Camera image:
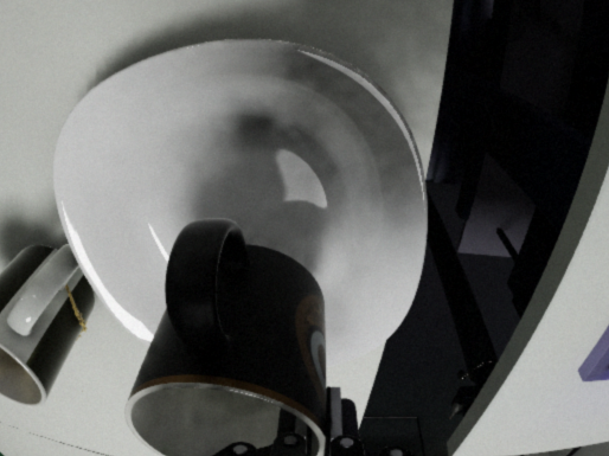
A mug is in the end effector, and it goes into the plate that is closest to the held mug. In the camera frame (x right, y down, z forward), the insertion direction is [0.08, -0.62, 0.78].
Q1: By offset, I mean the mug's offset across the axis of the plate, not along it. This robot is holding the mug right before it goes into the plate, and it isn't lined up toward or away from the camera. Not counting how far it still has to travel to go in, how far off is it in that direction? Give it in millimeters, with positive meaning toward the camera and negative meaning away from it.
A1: -28.4 mm

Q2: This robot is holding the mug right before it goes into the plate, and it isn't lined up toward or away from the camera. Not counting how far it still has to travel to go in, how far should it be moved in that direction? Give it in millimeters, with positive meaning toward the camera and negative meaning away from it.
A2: +28.4 mm
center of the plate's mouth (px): [224, 252]
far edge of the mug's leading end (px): [234, 349]
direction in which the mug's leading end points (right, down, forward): [0.06, -0.62, 0.78]
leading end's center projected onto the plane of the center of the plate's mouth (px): [251, 300]
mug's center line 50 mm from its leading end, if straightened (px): [234, 372]
